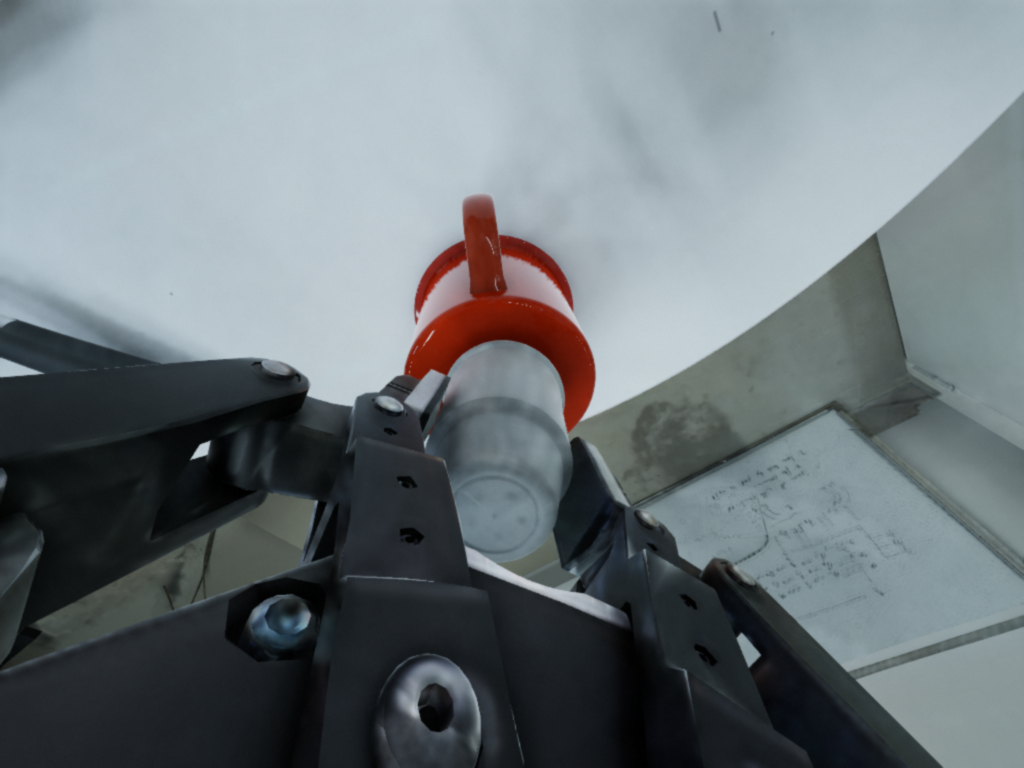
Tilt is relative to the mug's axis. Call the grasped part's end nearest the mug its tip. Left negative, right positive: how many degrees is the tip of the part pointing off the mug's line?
4°
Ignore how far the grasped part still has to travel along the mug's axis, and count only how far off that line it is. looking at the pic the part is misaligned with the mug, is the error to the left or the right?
to the right
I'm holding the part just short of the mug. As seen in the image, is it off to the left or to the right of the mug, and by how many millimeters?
To the right, 1 mm
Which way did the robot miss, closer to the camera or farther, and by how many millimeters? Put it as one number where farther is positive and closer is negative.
-4 mm
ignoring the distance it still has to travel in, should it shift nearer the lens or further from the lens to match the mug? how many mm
further from the lens, 4 mm
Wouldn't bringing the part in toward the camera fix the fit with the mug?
No
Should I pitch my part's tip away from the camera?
No.
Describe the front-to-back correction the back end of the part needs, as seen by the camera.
Leaning away from the camera
